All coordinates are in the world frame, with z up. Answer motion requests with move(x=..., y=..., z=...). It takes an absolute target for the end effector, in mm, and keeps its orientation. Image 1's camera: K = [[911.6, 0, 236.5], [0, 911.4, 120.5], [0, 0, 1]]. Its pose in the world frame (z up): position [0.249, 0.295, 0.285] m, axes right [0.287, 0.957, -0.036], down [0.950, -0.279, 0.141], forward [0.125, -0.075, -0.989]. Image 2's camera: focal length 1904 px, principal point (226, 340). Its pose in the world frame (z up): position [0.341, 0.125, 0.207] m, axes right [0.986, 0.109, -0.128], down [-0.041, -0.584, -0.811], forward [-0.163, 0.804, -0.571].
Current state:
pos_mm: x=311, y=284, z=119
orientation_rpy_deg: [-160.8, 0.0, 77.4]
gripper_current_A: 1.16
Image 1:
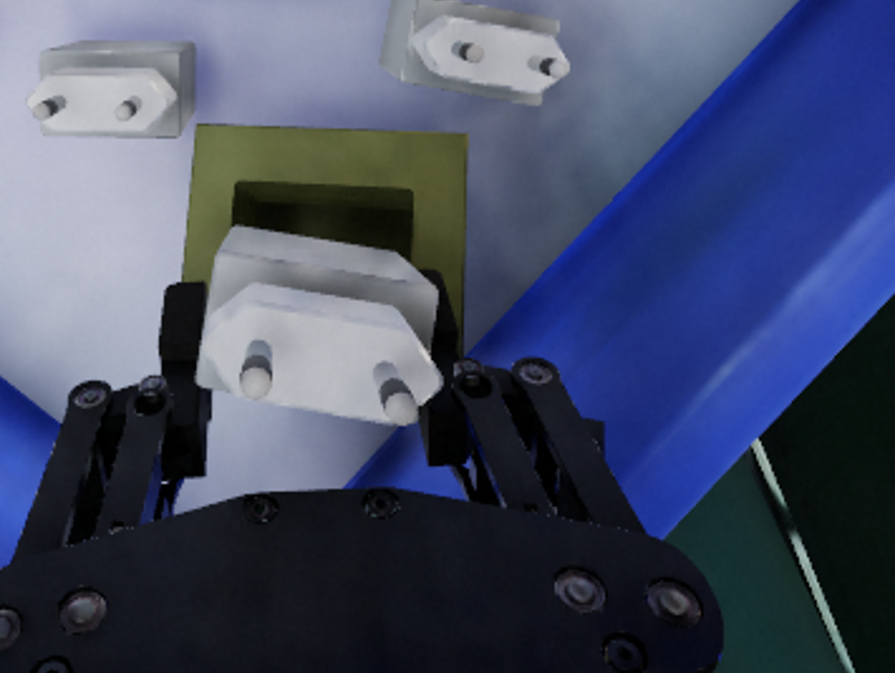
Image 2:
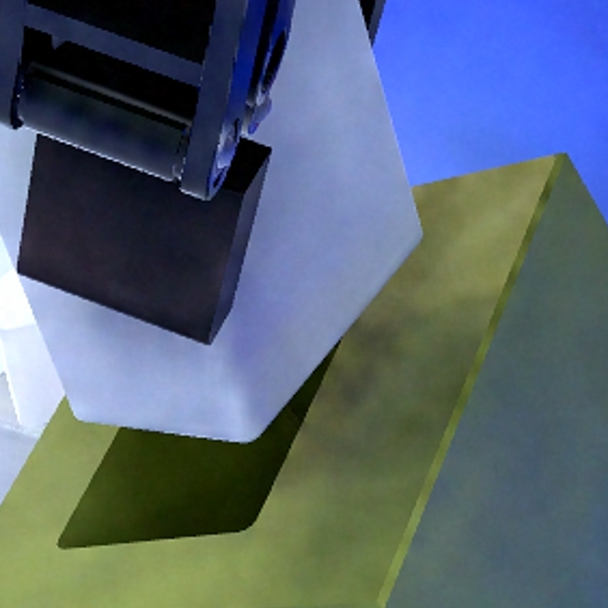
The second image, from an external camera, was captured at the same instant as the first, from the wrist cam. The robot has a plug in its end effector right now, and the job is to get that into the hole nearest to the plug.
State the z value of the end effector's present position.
119
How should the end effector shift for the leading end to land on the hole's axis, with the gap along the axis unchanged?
move(x=302, y=289, z=115)
